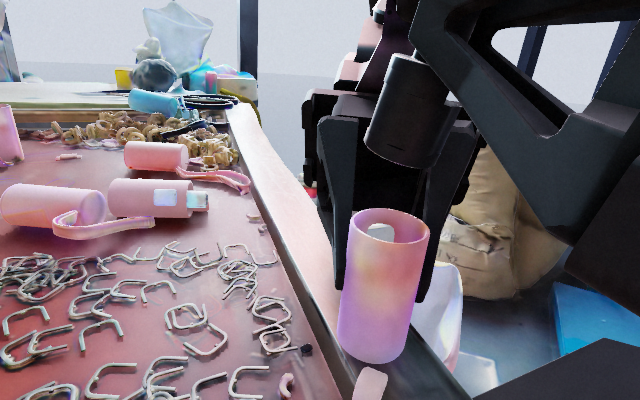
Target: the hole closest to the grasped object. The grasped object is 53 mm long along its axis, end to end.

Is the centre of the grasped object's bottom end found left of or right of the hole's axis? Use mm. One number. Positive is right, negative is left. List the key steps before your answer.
Lower end at (398, 152), hole at (389, 224)
Gap along the axis ≈ 28.8 mm
Pushed straight in, it lands at (386, 222)
Its miss has a component of 3.4 px left
Scale that way ≈ 2.57 px/mm
Offset = 3.4 / 2.57 = 1.3 mm
Final answer: -1.3

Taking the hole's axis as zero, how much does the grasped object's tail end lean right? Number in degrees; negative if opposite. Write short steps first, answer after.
Lower end at (398, 152)
20 mm back along its center line: (419, 99)
If it were straight, that would be at (408, 96)
The difference has a component of 12.0 px right
At about 3.0 px/mm, that's 12.0 / 3.0 = 4.0 mm
Its tail end leans asin(4.0 / 20) = 12° that way, so its lower end points left
Final answer: 12
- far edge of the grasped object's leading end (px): (400, 142)
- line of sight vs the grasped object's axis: 74°
